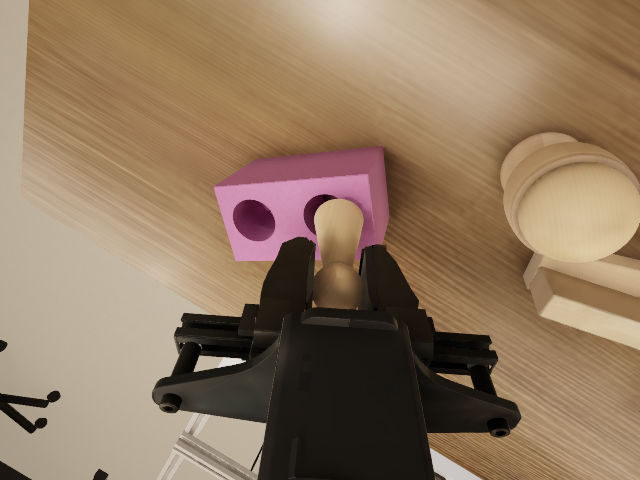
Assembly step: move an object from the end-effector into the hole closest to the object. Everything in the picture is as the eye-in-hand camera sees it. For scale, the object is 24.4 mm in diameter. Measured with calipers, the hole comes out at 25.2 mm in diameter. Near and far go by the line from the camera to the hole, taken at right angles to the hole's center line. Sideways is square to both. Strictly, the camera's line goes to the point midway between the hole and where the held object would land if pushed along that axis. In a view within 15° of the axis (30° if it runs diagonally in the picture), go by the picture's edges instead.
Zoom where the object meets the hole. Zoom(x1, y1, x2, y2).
zoom(260, 170, 420, 330)
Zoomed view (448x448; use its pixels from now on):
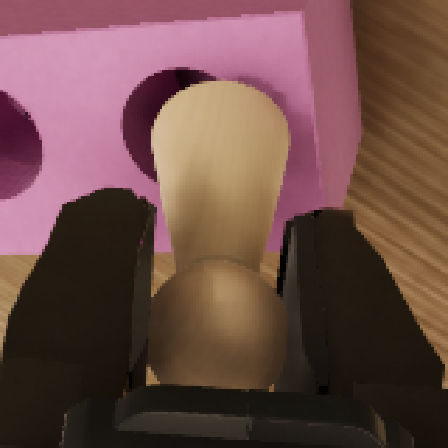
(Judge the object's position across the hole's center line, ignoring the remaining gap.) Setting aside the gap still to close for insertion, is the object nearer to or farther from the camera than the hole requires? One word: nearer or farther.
nearer
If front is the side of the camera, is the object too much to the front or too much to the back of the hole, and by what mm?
Too much to the front, 4.5 mm.
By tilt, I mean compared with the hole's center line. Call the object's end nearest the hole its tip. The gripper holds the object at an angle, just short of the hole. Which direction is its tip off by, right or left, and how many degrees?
Left, 14 degrees
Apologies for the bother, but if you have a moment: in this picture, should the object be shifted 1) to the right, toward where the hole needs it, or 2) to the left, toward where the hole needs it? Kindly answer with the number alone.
2
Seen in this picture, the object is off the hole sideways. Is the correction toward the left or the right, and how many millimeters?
Toward the left, 5.8 mm
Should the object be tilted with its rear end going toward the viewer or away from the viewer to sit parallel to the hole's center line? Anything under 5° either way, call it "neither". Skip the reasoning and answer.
neither
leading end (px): (220, 140)
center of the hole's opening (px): (187, 133)
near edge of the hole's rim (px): (218, 78)
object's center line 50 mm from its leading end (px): (216, 334)
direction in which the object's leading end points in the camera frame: [0.05, -0.58, 0.81]
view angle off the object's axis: 32°
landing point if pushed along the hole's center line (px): (226, 130)
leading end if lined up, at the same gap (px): (181, 142)
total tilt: 14°
